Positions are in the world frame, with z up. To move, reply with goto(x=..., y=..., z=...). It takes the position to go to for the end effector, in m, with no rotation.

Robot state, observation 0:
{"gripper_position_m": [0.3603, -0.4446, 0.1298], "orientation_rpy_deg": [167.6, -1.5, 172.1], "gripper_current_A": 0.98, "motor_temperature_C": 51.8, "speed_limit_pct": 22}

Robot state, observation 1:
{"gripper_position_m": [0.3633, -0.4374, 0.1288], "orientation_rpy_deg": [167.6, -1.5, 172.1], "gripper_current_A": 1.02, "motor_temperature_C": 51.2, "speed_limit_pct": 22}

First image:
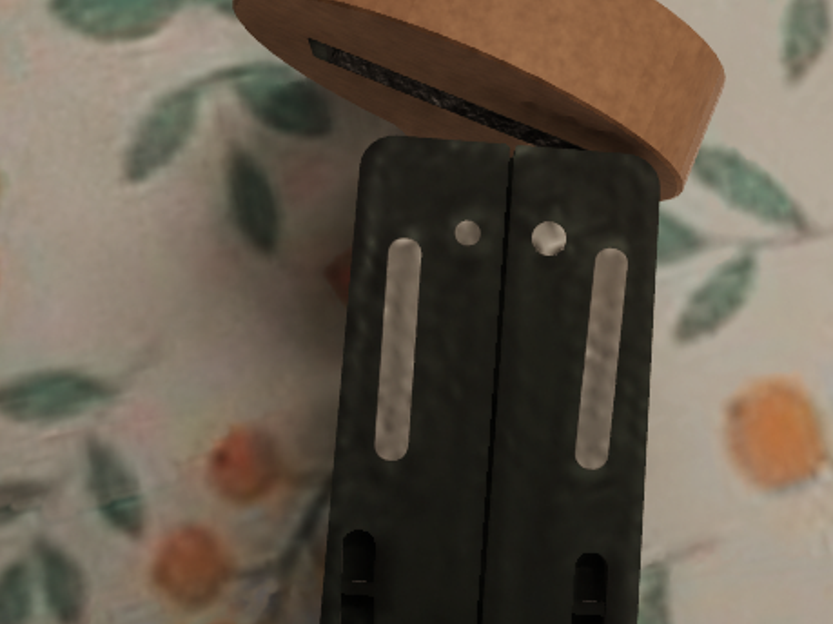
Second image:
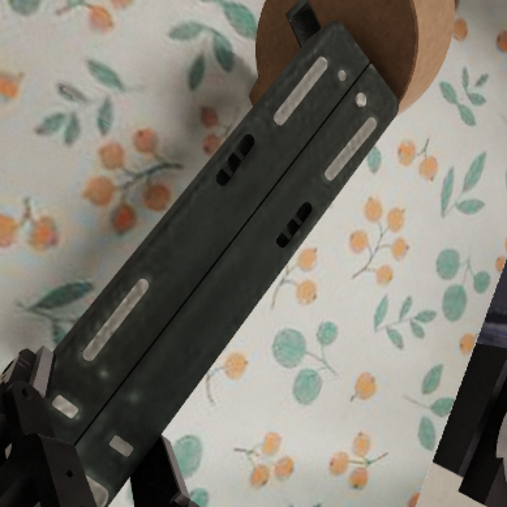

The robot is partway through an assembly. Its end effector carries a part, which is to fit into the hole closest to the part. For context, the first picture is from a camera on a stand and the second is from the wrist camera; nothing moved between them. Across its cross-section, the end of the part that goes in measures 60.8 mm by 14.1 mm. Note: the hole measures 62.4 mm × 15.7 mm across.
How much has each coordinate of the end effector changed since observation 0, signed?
[0.0030, 0.0072, -0.0010]
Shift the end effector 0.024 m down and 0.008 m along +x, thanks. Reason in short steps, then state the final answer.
Now at [0.3633, -0.4374, 0.1288]
Move by [0.0080, 0.0000, -0.0240]
x: 0.3633 + 0.0080 = 0.3713
y: -0.4374 + 0.0000 = -0.4374
z: 0.1288 - 0.0240 = 0.1048
=> goto(x=0.3713, y=-0.4374, z=0.1048)
